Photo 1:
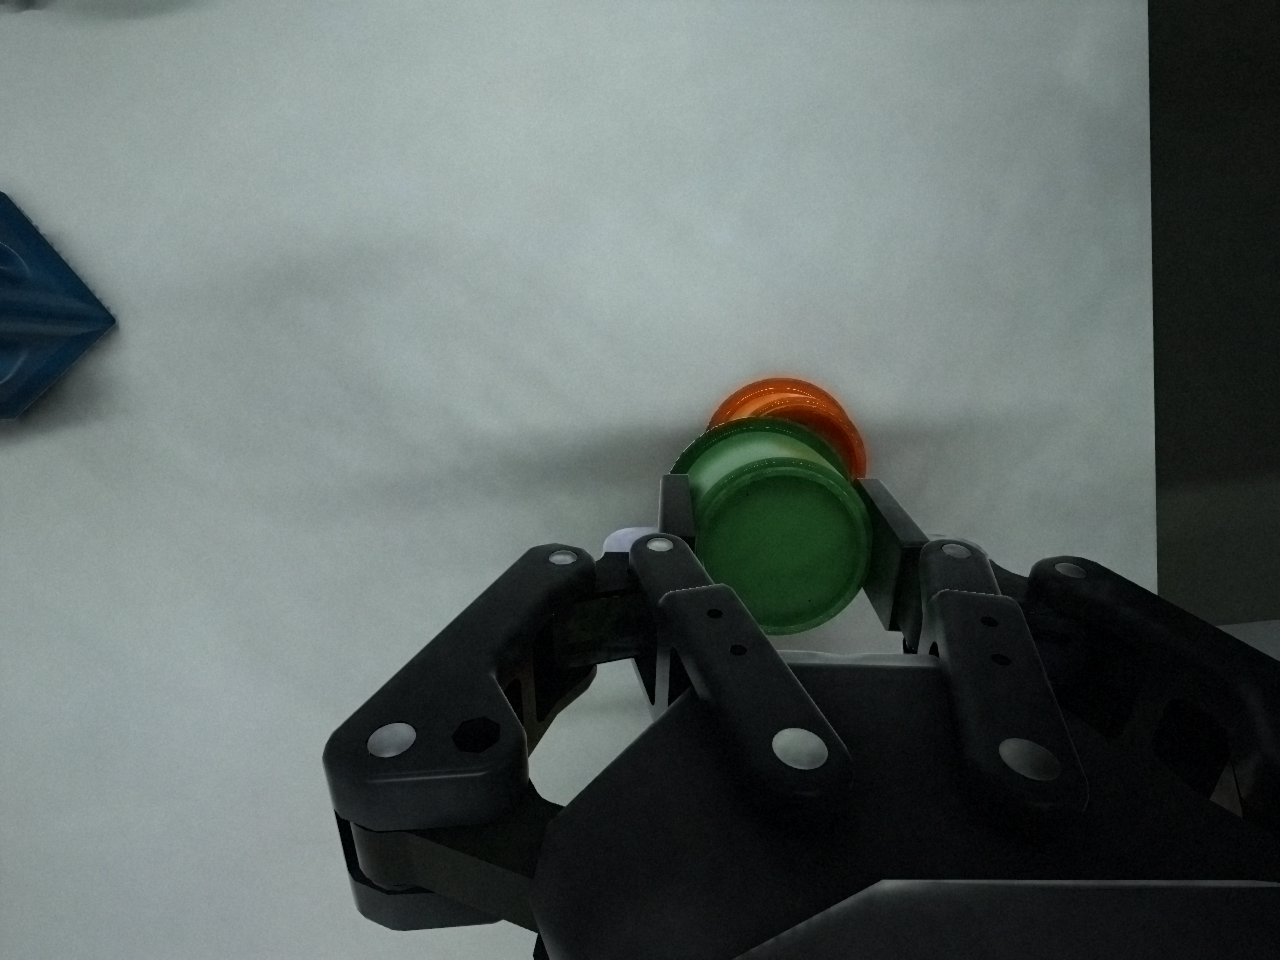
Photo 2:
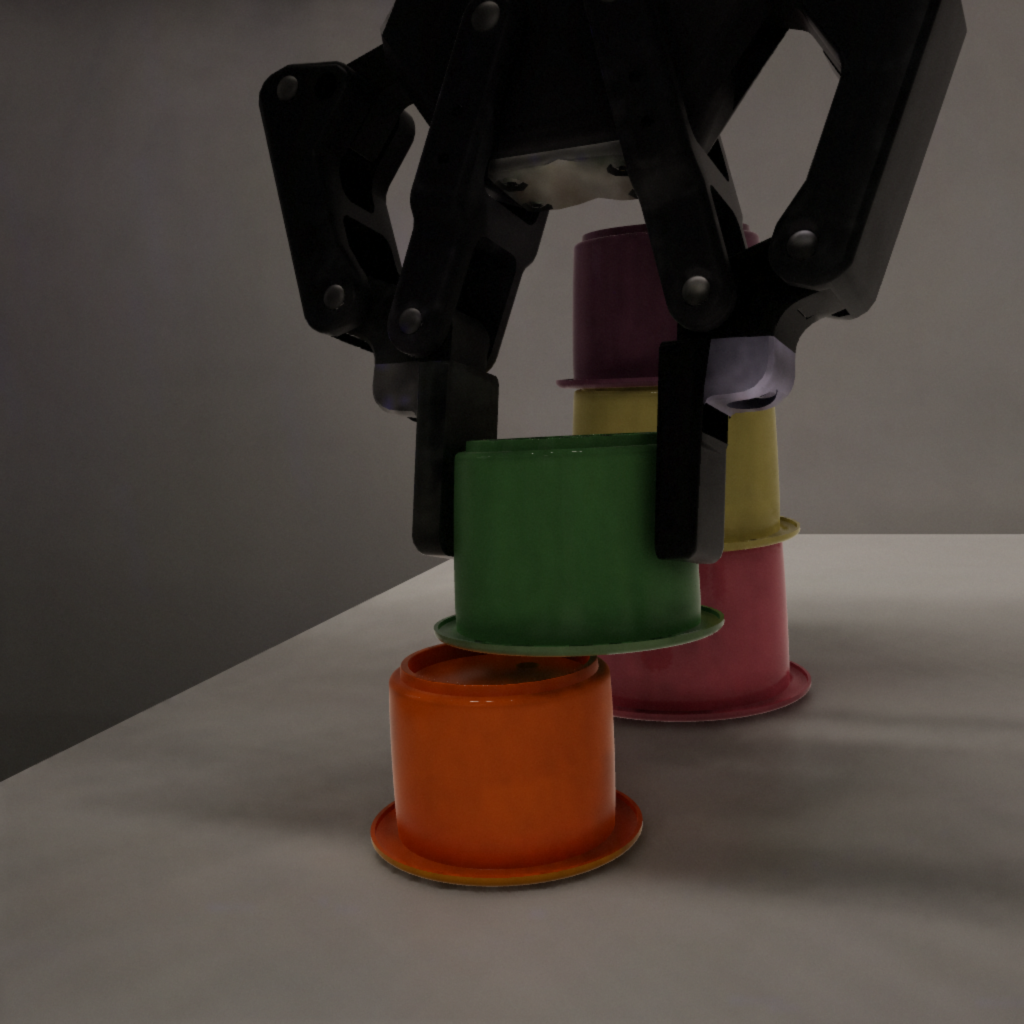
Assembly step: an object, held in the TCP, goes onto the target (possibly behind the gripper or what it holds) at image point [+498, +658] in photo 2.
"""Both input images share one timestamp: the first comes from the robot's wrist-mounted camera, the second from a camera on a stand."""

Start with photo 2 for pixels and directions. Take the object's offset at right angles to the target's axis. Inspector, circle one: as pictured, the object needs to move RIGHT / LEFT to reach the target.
Left
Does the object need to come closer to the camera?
Yes.
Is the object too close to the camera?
No.
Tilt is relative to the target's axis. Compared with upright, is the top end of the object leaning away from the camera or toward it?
away
